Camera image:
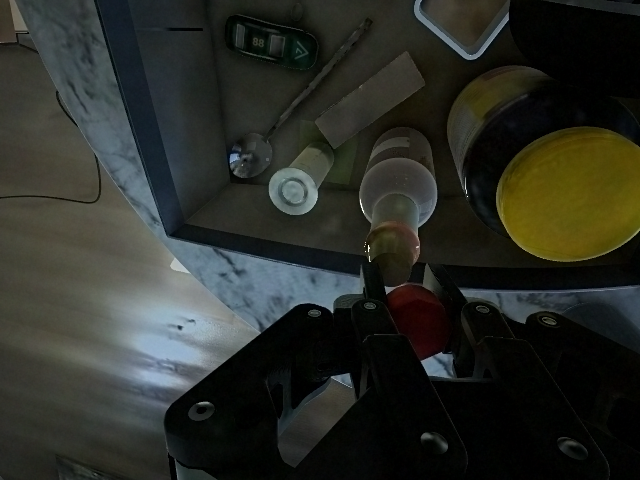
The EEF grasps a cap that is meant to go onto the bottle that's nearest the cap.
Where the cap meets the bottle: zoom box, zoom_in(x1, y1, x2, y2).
zoom_in(340, 240, 470, 370)
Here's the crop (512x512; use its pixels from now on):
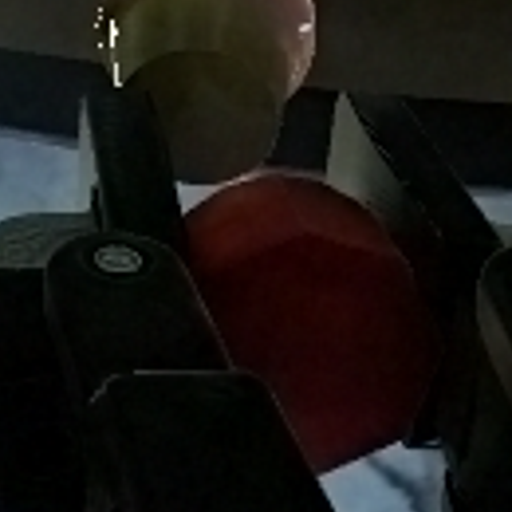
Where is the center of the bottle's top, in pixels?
(196, 119)
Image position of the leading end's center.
(274, 287)
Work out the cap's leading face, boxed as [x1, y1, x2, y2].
[155, 175, 394, 395]
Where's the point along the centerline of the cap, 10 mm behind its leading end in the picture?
(297, 334)
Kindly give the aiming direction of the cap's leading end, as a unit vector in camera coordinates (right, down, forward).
[0.02, -0.24, 0.97]
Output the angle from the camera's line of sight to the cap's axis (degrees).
28
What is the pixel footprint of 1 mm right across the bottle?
9.1
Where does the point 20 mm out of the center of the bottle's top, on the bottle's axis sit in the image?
(185, 228)
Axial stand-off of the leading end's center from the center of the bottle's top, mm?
22.8 mm
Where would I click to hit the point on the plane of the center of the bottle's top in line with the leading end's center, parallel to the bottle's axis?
(277, 155)
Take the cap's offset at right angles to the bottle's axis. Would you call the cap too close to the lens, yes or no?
No
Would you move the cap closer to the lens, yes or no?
Yes
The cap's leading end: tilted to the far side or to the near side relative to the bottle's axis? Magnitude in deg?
15° to the far side
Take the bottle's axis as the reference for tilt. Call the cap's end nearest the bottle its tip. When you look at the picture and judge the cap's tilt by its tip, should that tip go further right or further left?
The tip should go further right.
